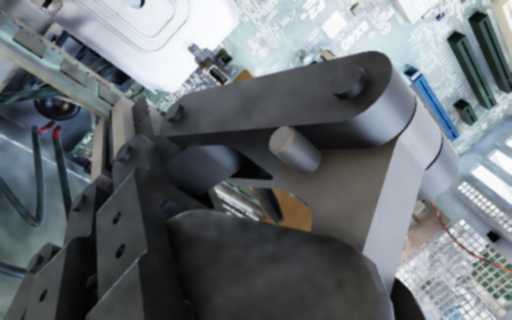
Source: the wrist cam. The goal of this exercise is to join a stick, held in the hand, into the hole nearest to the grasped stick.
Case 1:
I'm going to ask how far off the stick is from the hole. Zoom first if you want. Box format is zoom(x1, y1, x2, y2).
zoom(60, 20, 360, 320)
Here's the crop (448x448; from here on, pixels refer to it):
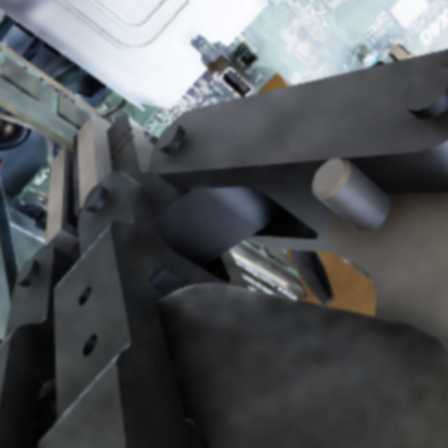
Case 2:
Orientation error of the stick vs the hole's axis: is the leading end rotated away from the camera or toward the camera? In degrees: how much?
Toward, 2 deg
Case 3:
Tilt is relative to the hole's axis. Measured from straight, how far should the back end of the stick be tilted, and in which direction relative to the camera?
2°, toward the camera
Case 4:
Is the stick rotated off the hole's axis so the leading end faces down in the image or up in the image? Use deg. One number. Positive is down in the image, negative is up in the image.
0
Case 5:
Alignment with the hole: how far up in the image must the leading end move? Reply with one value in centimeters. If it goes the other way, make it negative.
0.38
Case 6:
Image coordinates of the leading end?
(291, 266)
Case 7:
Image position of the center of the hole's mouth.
(308, 263)
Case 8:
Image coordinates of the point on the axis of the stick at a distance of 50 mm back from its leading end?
(170, 185)
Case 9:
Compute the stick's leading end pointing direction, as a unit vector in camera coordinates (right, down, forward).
[0.65, 0.49, 0.57]
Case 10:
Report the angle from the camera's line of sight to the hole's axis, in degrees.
49 deg
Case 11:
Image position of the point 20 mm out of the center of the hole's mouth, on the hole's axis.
(266, 234)
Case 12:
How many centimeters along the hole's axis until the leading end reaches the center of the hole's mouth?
0.26 cm
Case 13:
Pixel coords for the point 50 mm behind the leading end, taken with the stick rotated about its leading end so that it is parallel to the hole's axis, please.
(172, 187)
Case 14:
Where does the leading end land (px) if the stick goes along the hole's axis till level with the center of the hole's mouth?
(297, 270)
